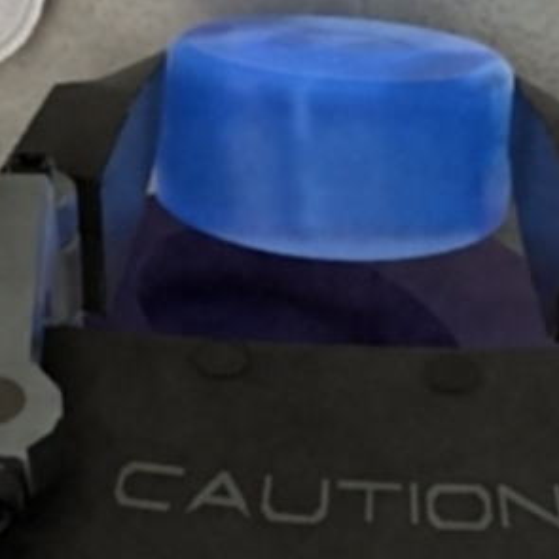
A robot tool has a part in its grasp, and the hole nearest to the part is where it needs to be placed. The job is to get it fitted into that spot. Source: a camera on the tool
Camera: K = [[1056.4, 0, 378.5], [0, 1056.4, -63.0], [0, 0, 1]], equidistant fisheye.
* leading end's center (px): (330, 192)
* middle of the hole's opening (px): (305, 321)
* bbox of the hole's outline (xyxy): [134, 226, 467, 436]
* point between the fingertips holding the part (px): (338, 75)
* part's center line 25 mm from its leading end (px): (341, 45)
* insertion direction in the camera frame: [-0.35, 0.92, 0.17]
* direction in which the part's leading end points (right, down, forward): [-0.08, 0.99, 0.09]
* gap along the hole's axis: 23.6 mm
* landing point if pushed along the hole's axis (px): (284, 306)
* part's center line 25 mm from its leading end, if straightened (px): (384, 57)
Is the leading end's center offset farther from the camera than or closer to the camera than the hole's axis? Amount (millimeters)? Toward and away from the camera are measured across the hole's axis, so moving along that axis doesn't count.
farther, 2.0 mm
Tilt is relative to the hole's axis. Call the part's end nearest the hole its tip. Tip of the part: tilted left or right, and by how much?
Right by 16.5°
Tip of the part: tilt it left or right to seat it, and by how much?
Left by 16.5°
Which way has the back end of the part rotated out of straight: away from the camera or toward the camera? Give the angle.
Away from the camera, 3.2°
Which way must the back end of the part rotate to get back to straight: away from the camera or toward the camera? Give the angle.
Toward the camera, 3.2°
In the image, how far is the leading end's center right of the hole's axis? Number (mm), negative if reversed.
-4.2
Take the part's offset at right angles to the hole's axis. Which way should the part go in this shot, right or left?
It should go right.
